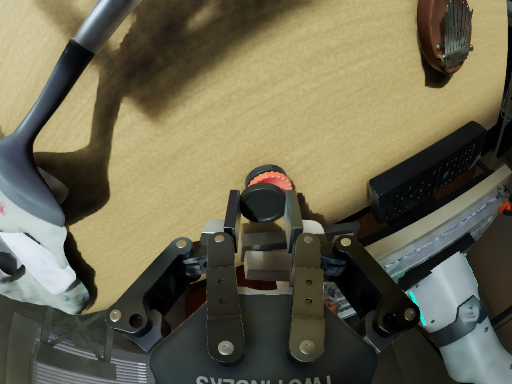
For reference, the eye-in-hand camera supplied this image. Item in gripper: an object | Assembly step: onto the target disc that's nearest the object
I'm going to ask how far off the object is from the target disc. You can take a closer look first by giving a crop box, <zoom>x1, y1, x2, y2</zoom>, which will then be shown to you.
<zoom>210, 150, 330, 270</zoom>
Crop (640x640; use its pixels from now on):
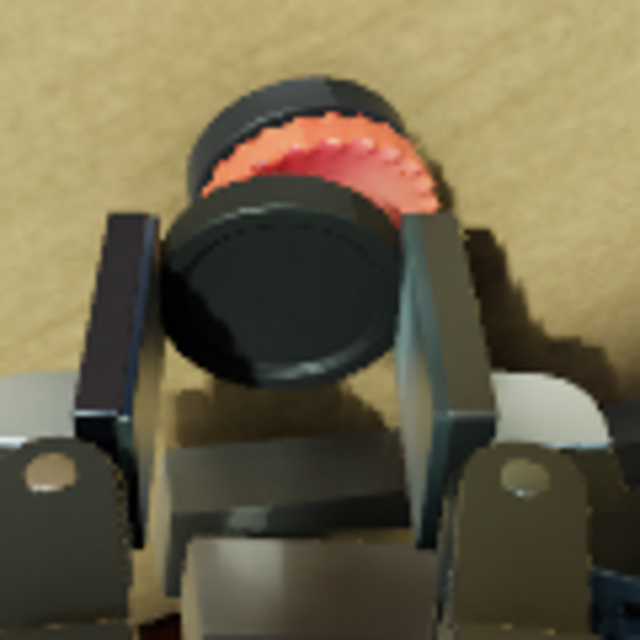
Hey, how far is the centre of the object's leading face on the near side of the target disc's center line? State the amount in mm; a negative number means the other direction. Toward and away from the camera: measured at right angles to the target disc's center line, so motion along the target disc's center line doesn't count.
2.1
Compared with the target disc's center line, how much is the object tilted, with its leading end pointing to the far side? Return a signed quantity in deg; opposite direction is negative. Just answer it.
6
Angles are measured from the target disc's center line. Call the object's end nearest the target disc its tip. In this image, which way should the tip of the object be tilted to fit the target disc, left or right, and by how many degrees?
Left, 10 degrees
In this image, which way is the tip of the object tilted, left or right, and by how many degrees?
Right, 10 degrees
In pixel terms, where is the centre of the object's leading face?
(283, 270)
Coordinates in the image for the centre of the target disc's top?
(323, 236)
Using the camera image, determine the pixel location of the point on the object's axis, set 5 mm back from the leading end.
(283, 297)
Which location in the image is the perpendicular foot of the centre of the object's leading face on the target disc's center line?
(333, 266)
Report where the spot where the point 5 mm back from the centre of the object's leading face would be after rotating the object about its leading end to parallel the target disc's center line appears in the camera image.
(291, 298)
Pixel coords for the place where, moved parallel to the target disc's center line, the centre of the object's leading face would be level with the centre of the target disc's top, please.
(274, 240)
